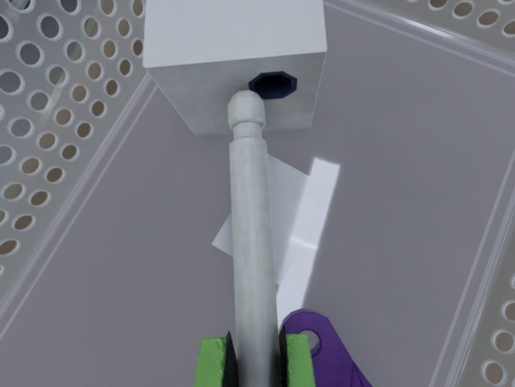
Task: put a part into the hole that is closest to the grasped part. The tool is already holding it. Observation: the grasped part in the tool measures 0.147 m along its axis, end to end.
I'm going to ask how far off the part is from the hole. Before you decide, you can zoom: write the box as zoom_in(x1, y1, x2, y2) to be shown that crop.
zoom_in(140, 30, 350, 240)
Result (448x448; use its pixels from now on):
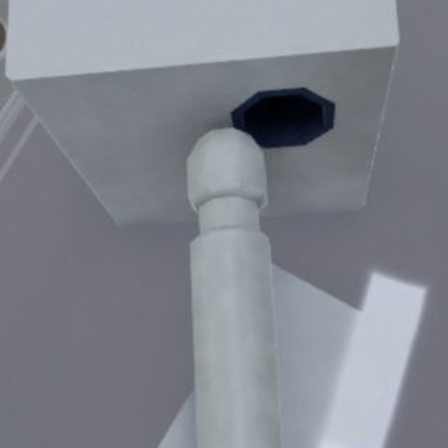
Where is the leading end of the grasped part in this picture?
(225, 141)
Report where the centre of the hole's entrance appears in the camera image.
(283, 120)
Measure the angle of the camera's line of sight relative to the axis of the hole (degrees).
58
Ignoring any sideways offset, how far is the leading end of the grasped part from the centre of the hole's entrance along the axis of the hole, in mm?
5 mm
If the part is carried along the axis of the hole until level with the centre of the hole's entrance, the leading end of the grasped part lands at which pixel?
(224, 112)
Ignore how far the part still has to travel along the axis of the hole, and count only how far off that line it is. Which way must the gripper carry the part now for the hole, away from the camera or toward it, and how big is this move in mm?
Away from the camera, 3 mm.
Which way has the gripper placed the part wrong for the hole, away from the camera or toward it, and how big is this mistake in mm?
Toward the camera, 3 mm.
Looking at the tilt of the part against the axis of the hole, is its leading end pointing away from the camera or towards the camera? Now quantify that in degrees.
1° towards
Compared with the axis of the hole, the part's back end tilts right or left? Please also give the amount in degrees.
1° right
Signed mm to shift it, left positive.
-10 mm
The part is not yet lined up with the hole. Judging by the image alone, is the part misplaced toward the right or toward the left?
Toward the left
